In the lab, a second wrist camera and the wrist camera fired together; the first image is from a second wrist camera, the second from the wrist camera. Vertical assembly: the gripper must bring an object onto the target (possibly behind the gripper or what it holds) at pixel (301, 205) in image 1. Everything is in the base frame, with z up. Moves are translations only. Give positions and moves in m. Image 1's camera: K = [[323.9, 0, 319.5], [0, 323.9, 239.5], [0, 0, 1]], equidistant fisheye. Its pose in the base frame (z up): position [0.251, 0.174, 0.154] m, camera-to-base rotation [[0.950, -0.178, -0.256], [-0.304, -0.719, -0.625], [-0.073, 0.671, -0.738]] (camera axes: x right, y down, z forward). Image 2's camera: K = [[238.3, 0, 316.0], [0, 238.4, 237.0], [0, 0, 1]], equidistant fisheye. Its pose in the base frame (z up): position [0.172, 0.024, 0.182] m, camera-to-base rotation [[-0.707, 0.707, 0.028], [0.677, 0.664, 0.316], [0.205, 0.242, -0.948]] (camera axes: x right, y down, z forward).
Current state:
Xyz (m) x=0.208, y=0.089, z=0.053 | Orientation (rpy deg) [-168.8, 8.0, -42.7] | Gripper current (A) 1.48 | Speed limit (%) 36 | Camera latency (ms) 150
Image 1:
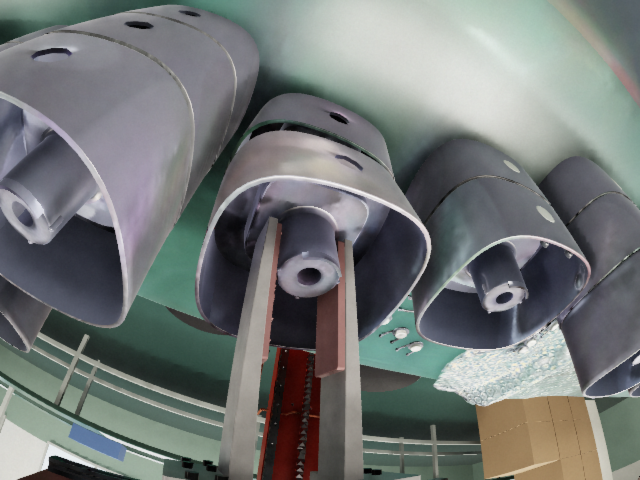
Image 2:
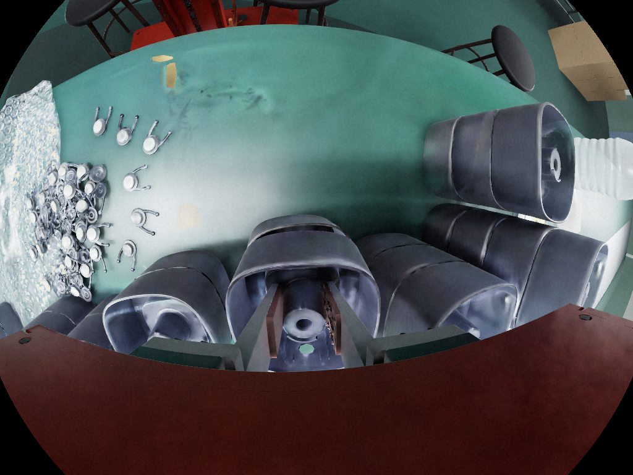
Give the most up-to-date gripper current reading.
1.48 A
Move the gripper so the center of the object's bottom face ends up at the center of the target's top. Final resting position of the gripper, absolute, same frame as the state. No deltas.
x=0.207, y=0.090, z=0.043
